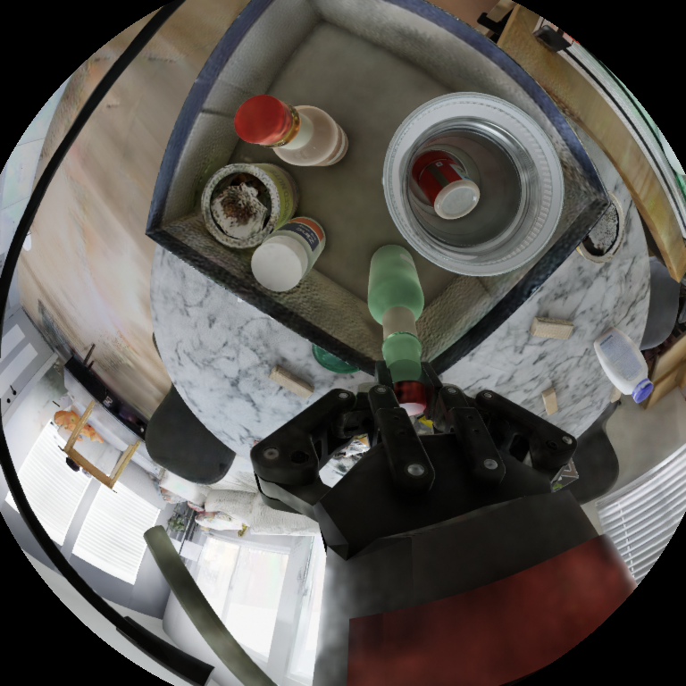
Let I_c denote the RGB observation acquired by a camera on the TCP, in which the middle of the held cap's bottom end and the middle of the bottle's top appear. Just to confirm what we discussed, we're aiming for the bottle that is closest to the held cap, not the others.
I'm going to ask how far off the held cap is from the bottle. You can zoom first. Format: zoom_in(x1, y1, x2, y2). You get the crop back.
zoom_in(350, 330, 450, 430)
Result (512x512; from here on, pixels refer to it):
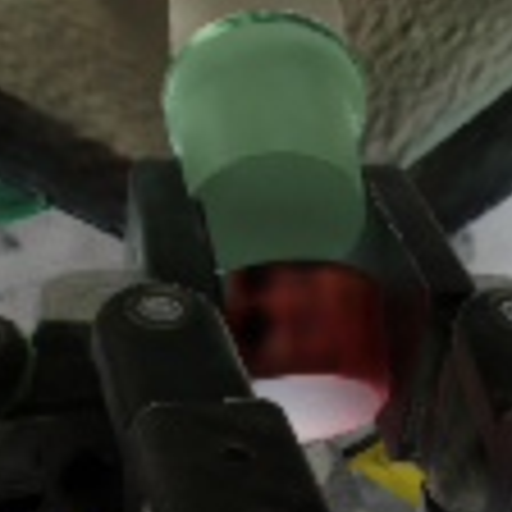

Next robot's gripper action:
Tilt the held cap's back end 16 degrees toward the viewer, pivoting on its leading end. Shift the held cap 6.4 mm toward the viewer. Then guide it straight on.

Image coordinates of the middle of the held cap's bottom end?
(280, 305)

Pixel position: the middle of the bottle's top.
(274, 222)

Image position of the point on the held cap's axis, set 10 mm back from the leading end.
(287, 384)

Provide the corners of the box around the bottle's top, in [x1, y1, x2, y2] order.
[182, 152, 366, 285]

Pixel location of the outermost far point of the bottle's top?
(279, 285)

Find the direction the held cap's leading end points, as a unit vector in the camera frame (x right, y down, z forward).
[0.03, -0.80, 0.59]

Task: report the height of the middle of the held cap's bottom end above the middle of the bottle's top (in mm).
7.4 mm

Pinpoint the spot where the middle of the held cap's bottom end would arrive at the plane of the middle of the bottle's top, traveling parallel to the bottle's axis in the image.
(277, 259)

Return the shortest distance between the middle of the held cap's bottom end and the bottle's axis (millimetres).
6.4 mm

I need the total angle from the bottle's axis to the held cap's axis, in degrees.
16 degrees
